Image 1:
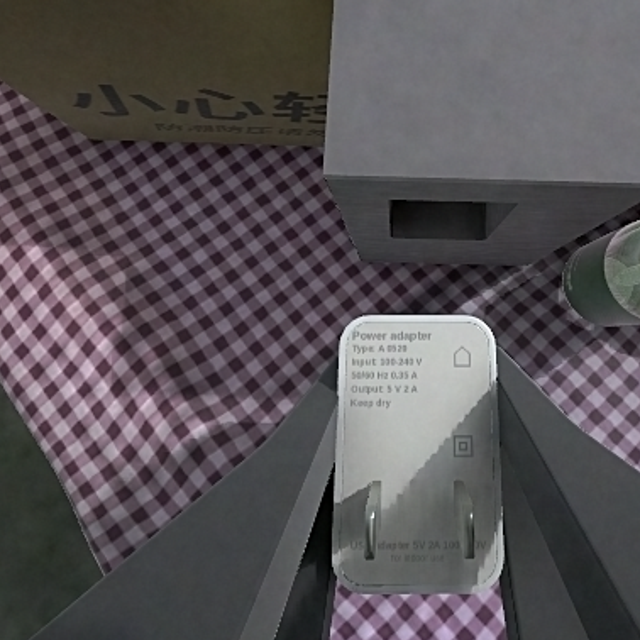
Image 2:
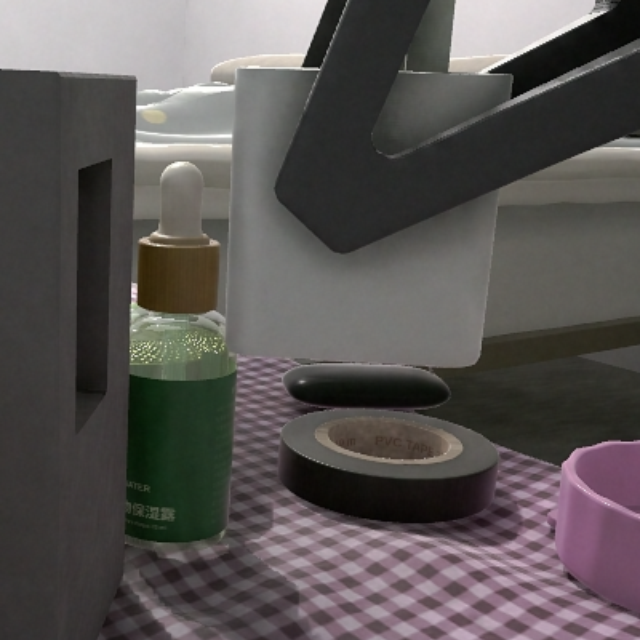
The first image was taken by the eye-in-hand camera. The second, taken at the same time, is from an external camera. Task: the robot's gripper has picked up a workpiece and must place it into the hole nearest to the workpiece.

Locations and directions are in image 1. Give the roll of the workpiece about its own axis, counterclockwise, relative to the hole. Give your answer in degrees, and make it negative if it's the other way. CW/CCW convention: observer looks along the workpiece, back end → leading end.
1
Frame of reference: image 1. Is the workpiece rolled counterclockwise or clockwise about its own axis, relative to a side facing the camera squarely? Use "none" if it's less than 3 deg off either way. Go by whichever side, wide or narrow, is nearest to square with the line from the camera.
none
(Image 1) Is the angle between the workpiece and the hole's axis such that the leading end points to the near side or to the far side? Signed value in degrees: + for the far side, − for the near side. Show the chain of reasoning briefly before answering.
If it were straight, the workpiece would be seen about 88° from end-on
It's seen about 87° from end-on
Its back end leans 88 - 87 = 1° to the near side, so its leading end points to the far side
Answer: 1
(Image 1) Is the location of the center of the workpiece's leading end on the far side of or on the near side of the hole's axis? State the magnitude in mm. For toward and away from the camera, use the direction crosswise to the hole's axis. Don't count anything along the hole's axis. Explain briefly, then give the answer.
Image 1: leading end at (415, 321), hole at (444, 223)
Image 2: leading end at (232, 207), hole at (94, 293)
Let g be the gap along the axis, d the offset away from image 1's camera, and s the offset to the right in image 1
s ≈ -6.3 mm
In image 1 it looks 20.1 mm out along the axis: 0.98 g + 0.21 d = 20.1
In image 2 it looks -15.4 mm across the axis (down is positive): 0.96 d - 0.26 s = -15.4
Solving: g = 24.3 mm, d = -17.7 mm
Answer: Near side, 17.7 mm
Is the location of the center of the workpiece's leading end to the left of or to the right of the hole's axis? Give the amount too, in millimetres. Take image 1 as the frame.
Left, 6.3 mm
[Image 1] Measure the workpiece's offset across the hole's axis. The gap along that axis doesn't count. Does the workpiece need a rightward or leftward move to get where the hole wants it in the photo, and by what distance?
Rightward, 6.3 mm
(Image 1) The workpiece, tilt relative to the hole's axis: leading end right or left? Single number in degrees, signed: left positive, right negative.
1
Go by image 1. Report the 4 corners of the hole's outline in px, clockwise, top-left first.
(388, 199), (518, 202), (485, 240), (390, 238)
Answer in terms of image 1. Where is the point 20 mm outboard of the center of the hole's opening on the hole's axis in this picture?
(444, 305)
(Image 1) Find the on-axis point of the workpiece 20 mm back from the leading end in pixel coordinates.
(415, 426)
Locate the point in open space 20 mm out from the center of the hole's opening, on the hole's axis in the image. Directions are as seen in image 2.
(206, 300)
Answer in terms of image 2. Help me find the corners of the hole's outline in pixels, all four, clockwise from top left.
(78, 169), (112, 158), (107, 392), (75, 438)
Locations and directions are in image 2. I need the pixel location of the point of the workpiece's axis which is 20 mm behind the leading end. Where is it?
(356, 212)
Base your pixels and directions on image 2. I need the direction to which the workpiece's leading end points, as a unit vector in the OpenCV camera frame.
[-0.99, -0.06, 0.10]
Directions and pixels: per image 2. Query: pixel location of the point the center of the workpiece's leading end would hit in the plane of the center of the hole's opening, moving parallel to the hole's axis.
(86, 198)
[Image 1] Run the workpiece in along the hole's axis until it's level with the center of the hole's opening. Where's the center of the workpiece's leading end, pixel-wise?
(417, 206)
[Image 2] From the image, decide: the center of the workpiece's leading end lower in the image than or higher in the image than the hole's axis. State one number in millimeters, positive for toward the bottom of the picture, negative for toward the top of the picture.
-15.9
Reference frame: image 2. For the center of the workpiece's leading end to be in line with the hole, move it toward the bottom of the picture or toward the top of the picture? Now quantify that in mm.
Down, 15.9 mm
